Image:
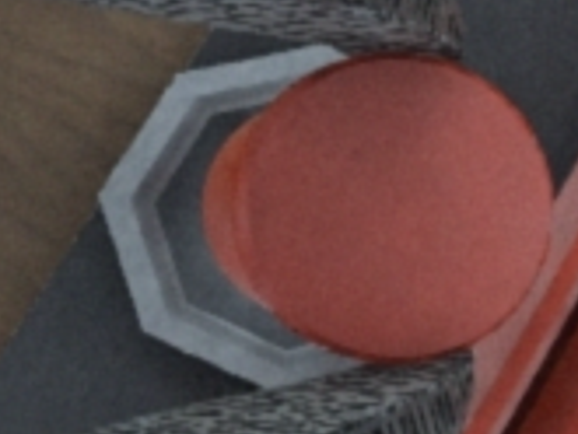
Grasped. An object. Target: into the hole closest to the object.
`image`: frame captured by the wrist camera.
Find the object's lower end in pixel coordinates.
[324, 209]
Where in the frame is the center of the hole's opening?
[303, 217]
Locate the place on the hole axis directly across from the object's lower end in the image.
[301, 211]
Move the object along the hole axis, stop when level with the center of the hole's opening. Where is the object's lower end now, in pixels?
[323, 215]
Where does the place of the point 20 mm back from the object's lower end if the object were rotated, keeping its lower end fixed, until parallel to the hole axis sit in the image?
[324, 205]
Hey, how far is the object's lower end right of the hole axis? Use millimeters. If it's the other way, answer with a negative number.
3.0
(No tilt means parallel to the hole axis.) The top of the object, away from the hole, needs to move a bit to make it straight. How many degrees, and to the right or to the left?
17° to the left
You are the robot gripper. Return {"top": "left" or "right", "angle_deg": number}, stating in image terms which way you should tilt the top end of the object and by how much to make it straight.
{"top": "left", "angle_deg": 17}
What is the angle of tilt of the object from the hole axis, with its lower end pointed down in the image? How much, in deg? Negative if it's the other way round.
-1
